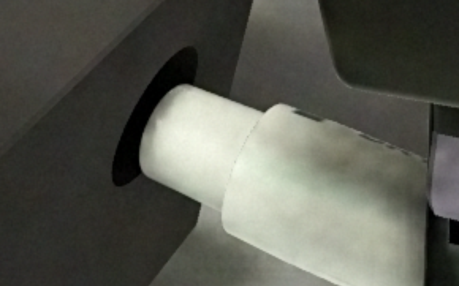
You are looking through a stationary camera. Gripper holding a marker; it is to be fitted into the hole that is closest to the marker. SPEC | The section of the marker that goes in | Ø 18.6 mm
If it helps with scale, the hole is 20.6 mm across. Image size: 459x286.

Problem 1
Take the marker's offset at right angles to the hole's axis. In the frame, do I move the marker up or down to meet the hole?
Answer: up
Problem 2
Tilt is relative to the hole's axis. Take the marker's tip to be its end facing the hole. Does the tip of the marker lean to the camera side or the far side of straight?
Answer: It leans to the far side, by 7°.
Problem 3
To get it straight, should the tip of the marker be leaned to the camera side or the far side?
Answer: Lean it 7° to the camera side.
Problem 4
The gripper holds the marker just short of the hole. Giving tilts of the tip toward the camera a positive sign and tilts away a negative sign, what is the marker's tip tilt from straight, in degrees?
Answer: -7°
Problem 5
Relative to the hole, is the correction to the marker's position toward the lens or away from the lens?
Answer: Toward the lens
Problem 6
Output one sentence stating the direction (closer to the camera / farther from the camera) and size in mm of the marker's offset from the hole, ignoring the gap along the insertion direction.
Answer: The marker is 1 mm farther from the camera.
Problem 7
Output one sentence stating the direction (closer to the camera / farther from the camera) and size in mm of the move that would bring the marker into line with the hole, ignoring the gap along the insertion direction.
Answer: Move it 1 mm closer to the camera.
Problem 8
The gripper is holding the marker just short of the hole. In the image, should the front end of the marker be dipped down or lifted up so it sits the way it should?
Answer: up
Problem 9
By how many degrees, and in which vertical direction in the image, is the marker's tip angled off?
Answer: 5° down
